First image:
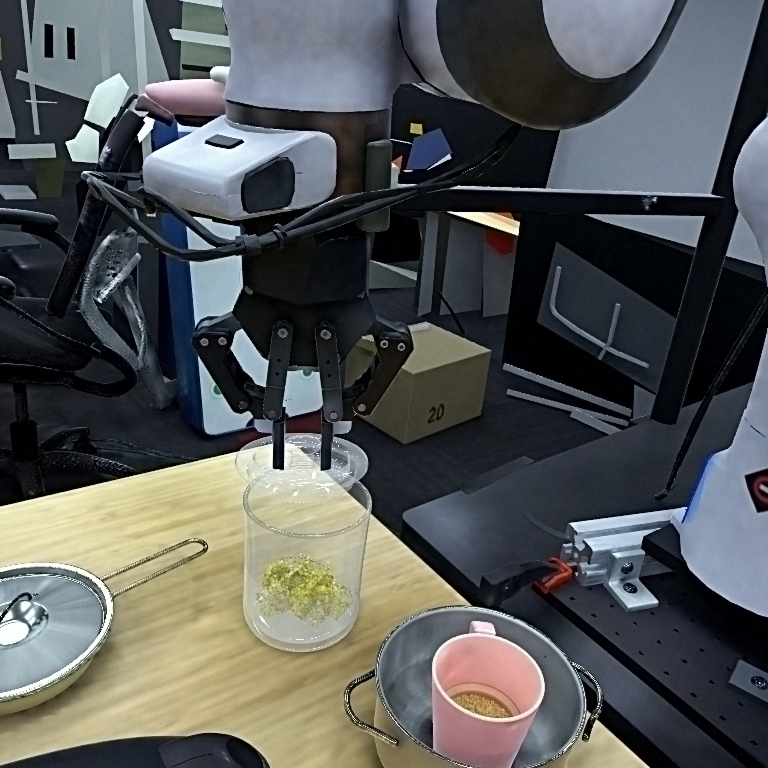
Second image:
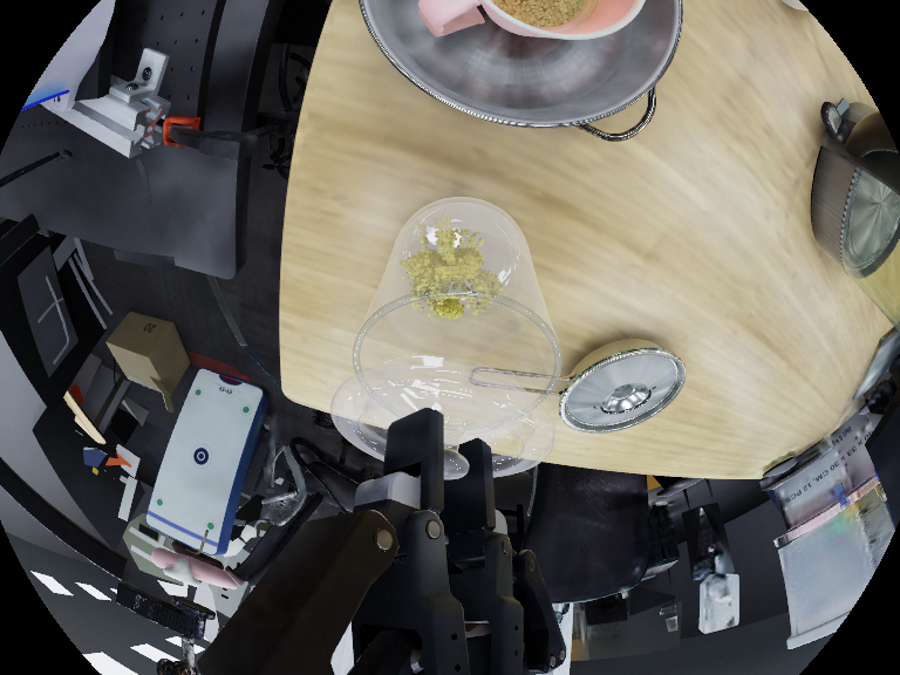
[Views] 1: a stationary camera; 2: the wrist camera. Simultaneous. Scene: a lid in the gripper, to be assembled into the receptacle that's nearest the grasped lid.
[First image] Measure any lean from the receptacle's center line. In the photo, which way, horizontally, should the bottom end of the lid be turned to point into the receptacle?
Left

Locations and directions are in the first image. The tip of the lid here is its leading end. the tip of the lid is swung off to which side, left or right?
right

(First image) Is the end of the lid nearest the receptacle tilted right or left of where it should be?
right

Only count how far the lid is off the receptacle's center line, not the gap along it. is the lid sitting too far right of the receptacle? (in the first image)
no

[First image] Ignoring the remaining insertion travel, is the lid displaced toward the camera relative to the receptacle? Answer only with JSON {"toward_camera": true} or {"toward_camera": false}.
{"toward_camera": false}

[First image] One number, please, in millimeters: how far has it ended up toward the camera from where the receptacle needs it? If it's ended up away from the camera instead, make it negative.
-8.9 mm

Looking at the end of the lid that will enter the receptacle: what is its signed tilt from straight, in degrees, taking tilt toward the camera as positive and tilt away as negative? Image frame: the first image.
7.8°

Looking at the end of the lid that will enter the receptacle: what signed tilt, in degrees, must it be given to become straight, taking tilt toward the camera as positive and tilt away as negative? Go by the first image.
-7.8°

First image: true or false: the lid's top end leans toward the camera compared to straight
false
